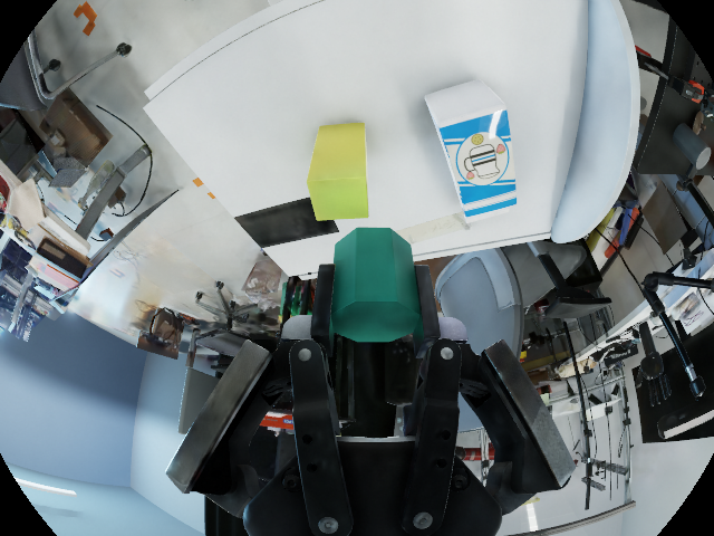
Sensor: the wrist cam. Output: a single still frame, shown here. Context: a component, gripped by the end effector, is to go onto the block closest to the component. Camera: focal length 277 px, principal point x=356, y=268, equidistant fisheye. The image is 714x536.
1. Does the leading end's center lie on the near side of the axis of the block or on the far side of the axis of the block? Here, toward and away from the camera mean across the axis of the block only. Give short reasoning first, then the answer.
Leading end at x=373, y=254, block at x=339, y=201
Gap along the axis ≈ 23.8 mm
Pushed straight on, it lands at x=371, y=219
Its miss has a component of 18.2 px to the far side
Scale that way ≈ 1.31 px/mm
Offset = 18.2 / 1.31 = 13.9 mm
So: Far side

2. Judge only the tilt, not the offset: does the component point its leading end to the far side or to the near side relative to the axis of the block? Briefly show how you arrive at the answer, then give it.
Leading end at x=373, y=254
30 mm back along its center line: x=374, y=305
If it were straight, that would be at x=374, y=308
The difference has a component of 2.7 px to the near side
At about 0.96 px/mm, that's 2.7 / 0.96 = 2.8 mm
Its back end leans asin(2.8 / 30) = 5° that way, so its leading end points to the far side
So: Far side

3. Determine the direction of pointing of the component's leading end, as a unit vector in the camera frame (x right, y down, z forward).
[0.01, -0.78, 0.62]

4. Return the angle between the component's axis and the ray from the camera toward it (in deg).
49°

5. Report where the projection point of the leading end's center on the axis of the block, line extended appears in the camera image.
x=336, y=236
